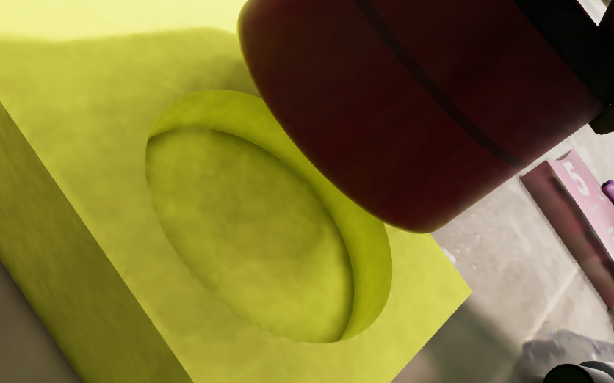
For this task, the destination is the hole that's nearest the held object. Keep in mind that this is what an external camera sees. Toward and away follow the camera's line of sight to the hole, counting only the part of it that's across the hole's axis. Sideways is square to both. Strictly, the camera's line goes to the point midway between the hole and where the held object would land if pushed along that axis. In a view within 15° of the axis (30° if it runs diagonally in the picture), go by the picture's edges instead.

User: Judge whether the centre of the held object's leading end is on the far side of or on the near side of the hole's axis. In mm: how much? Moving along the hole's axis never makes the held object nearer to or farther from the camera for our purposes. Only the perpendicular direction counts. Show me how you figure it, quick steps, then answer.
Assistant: Leading end at (348, 117), hole at (284, 206)
Gap along the axis ≈ 20.6 mm
Pushed straight in, it lands at (295, 167)
Its miss has a component of 35.3 px to the far side
Scale that way ≈ 2.51 px/mm
Offset = 35.3 / 2.51 = 14.1 mm
Answer: far side, 14.1 mm
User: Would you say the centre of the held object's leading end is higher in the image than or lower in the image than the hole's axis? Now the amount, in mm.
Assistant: higher, 4.8 mm
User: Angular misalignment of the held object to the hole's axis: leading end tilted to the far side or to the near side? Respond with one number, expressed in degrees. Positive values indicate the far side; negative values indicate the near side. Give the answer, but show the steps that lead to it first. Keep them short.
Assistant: Leading end at (348, 117)
30 mm back along its center line: (450, 25)
If it were straight, that would be at (442, 25)
The difference has a component of 7.5 px to the far side
At about 1.56 px/mm, that's 7.5 / 1.56 = 4.8 mm
Its tail end leans asin(4.8 / 30) = 9° that way, so its leading end points to the near side
Answer: -9
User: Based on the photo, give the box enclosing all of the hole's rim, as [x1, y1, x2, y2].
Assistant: [145, 89, 392, 343]
